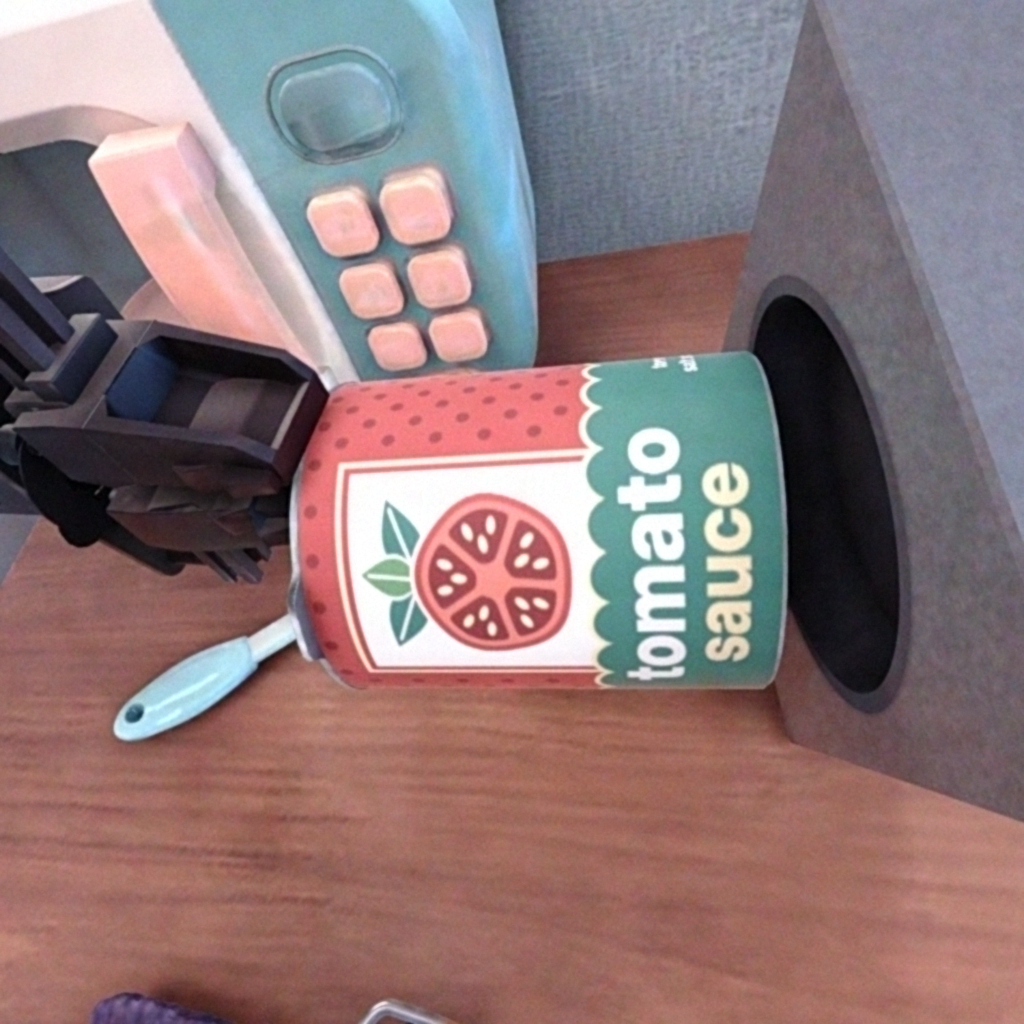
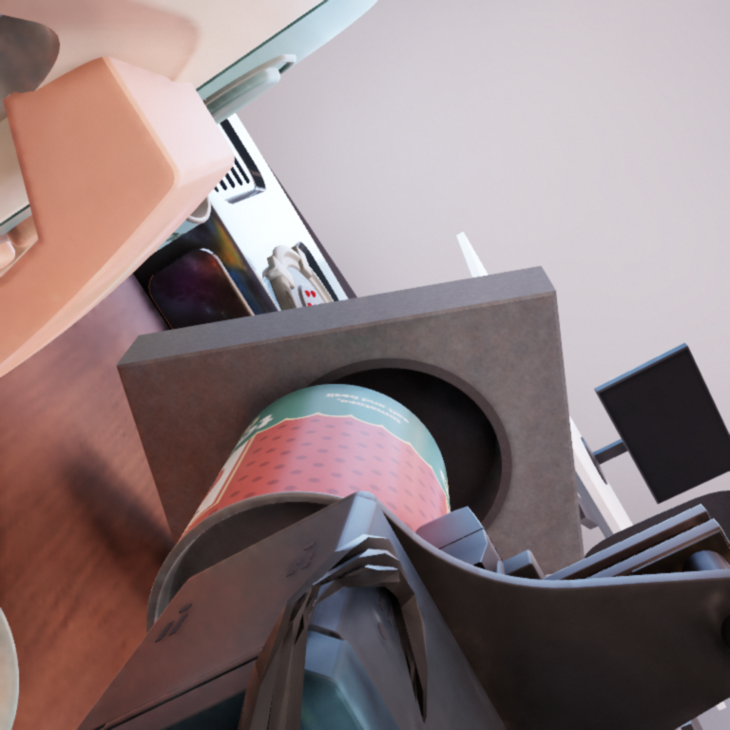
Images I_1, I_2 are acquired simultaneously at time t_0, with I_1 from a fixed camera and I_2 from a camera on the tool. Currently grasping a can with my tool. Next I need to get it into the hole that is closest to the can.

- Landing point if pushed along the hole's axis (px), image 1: x=787, y=512
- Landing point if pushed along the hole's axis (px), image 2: x=339, y=476
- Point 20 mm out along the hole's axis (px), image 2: x=389, y=506
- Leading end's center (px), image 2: x=338, y=488
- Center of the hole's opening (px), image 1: x=807, y=494
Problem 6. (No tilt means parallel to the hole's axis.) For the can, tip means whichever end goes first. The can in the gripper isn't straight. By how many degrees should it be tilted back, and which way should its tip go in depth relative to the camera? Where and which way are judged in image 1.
2°, tip away from the camera
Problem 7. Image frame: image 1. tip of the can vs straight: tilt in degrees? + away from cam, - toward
-2°
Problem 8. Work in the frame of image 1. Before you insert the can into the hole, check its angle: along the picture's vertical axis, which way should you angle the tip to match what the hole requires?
Up
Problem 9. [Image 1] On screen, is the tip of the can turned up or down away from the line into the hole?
down
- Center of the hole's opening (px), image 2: x=389, y=470
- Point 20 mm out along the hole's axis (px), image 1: x=691, y=515
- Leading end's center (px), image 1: x=752, y=519
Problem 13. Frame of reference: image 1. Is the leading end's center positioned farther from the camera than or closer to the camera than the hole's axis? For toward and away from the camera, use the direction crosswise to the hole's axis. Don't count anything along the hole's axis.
Farther
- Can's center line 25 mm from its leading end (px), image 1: x=624, y=524
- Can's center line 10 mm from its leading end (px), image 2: x=335, y=501
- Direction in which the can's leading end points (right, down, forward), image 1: [0.98, -0.04, -0.18]
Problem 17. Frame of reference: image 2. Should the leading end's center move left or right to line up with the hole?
Right
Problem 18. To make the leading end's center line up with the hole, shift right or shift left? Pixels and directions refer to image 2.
Right
